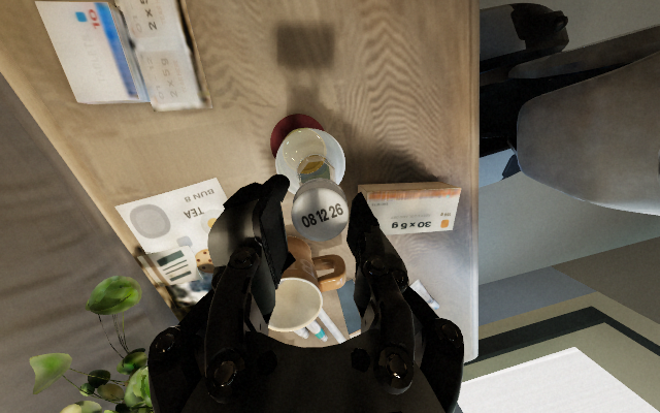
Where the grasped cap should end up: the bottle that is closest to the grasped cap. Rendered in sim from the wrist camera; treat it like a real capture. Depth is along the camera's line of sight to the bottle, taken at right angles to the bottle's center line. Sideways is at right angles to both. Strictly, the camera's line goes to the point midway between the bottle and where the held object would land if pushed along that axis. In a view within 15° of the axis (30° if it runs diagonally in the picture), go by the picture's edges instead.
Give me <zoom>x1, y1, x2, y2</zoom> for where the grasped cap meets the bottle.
<zoom>250, 140, 370, 260</zoom>
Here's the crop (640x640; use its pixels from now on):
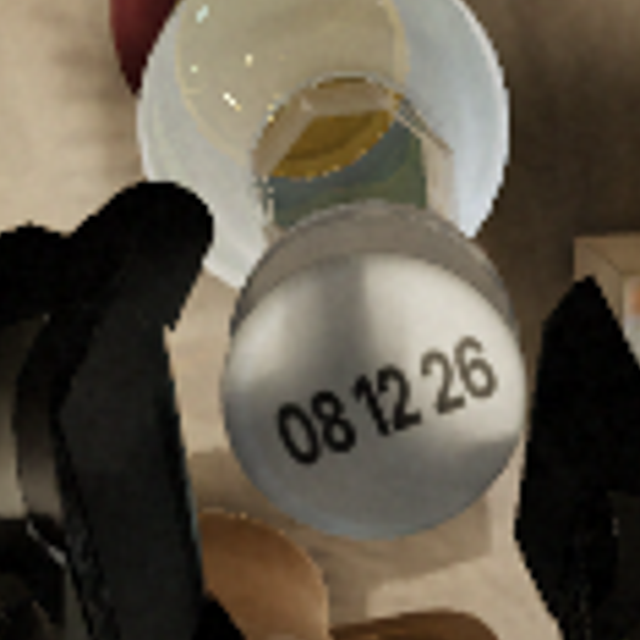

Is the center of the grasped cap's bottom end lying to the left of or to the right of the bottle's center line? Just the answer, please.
Left

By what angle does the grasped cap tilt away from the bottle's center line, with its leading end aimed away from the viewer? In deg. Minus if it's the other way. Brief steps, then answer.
Leading end at [374, 337]
20 mm back along its center line: [374, 402]
If it were straight, that would be at [398, 403]
The difference has a component of 10.7 px toward the viewer
At about 9.41 px/mm, that's 10.7 / 9.41 = 1.1 mm
Its tail end leans asin(1.1 / 20) = 3° that way, so its leading end points away from the viewer
Answer: +3

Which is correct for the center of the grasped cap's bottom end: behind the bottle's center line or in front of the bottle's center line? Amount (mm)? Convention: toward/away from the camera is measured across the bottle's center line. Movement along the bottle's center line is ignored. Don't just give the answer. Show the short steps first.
Leading end at [374, 337], bottle at [360, 203]
Gap along the axis ≈ 17.7 mm
Pushed straight on, it lands at [358, 293]
Its miss has a component of 82.2 px away from the viewer
Scale that way ≈ 7.65 px/mm
Offset = 82.2 / 7.65 = 10.7 mm
Answer: Behind, 10.7 mm

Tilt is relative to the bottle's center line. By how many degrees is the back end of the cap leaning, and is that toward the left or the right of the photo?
6°, toward the left.

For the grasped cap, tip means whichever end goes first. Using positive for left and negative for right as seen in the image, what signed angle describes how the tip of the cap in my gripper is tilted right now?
-6°
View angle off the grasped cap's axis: 18°
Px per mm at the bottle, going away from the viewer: 7.9
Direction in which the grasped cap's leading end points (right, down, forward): [-0.04, -0.32, 0.94]
